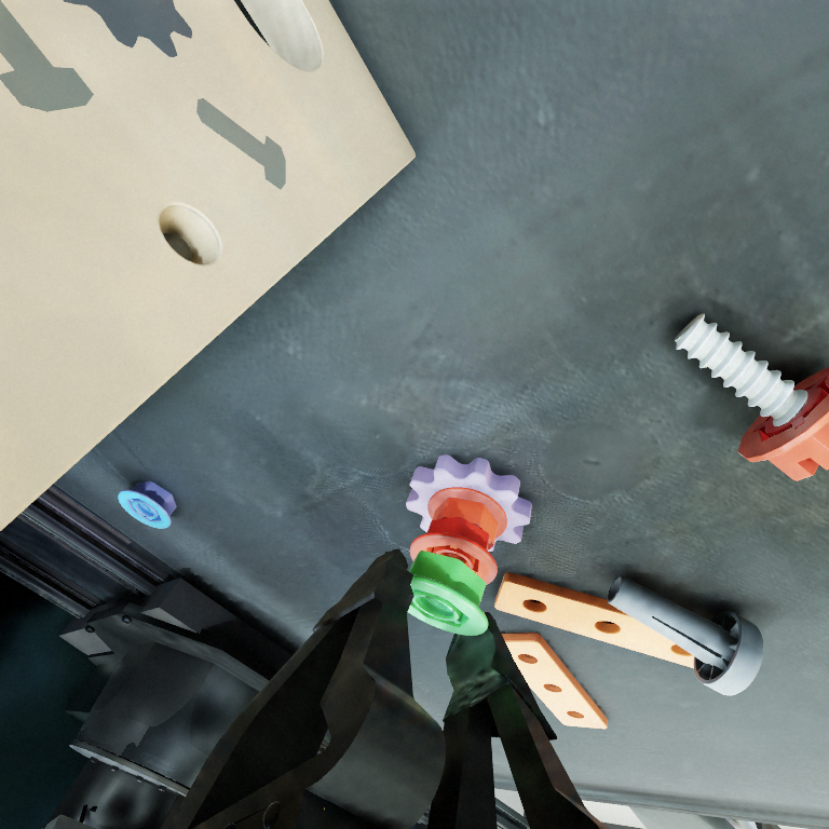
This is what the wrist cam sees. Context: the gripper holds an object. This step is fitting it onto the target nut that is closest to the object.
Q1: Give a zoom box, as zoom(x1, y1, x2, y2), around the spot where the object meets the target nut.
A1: zoom(390, 390, 640, 640)
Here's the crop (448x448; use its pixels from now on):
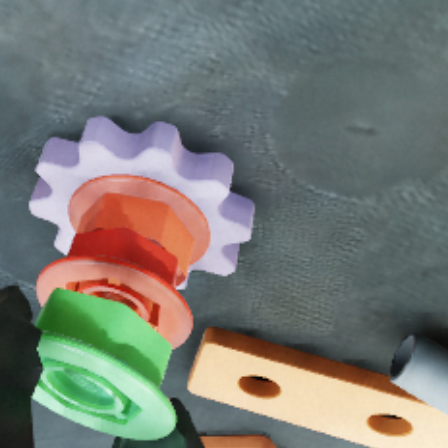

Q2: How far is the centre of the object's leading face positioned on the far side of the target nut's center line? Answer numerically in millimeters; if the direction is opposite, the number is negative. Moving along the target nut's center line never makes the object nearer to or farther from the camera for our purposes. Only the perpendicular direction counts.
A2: -21.8

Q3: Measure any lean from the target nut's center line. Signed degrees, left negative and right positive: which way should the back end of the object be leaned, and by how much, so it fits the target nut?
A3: +6°

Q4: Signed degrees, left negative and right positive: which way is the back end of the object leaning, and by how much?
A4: -6°

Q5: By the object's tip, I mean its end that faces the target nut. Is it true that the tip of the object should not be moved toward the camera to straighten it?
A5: Yes

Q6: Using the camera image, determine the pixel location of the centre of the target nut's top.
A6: (111, 311)

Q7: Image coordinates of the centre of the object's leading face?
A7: (104, 328)

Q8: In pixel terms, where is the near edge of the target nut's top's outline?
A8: (123, 267)

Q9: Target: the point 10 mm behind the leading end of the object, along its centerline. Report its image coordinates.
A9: (85, 378)

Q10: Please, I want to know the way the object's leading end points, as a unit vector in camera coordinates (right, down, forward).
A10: [0.39, -0.69, 0.61]

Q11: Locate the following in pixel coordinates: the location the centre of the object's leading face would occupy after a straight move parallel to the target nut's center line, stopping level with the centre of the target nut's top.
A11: (124, 254)

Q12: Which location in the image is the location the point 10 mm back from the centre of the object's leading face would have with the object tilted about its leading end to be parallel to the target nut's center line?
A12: (91, 377)

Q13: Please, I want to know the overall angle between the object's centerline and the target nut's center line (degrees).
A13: 9°

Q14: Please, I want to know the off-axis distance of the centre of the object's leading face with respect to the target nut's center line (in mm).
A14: 21.8 mm
